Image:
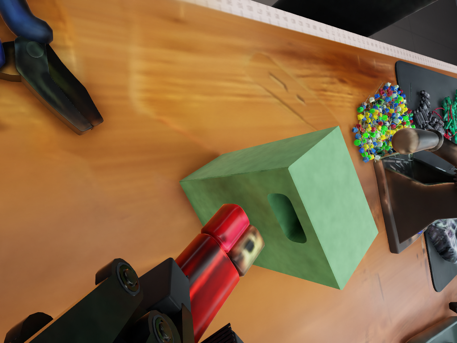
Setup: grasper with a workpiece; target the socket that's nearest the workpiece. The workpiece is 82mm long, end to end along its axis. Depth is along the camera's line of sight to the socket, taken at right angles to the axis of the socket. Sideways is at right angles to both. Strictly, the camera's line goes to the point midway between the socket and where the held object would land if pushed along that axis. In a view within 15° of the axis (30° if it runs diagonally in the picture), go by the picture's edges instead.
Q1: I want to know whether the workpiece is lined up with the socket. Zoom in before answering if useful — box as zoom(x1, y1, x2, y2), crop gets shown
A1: zoom(160, 113, 390, 343)
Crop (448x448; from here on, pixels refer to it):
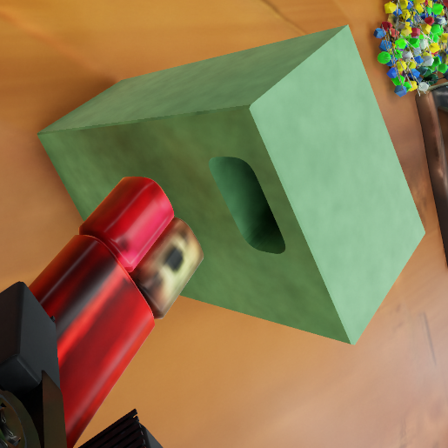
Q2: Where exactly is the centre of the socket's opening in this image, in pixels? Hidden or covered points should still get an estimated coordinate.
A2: (246, 205)
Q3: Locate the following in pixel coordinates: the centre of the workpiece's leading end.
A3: (167, 214)
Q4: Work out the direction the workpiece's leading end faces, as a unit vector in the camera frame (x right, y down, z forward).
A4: [0.57, -0.57, 0.59]
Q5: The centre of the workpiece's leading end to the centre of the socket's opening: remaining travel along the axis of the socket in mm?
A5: 11.6 mm
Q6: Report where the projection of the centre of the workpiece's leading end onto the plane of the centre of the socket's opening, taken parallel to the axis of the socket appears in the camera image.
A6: (205, 180)
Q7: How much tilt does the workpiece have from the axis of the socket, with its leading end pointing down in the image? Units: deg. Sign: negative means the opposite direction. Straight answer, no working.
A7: -9
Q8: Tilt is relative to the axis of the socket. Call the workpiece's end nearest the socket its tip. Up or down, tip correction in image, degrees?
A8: Down 9°
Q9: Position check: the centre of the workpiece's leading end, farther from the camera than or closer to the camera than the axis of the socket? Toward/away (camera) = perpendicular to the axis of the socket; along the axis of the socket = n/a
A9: farther
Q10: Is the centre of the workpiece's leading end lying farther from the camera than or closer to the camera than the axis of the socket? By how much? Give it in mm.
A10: 4.4 mm farther
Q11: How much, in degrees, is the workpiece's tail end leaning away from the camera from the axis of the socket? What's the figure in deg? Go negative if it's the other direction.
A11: -1
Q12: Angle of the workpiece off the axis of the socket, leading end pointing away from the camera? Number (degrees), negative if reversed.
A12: 1
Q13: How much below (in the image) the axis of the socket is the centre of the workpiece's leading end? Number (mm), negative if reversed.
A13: -9.0
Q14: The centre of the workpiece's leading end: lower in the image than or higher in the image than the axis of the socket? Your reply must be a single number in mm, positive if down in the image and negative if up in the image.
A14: -9.0
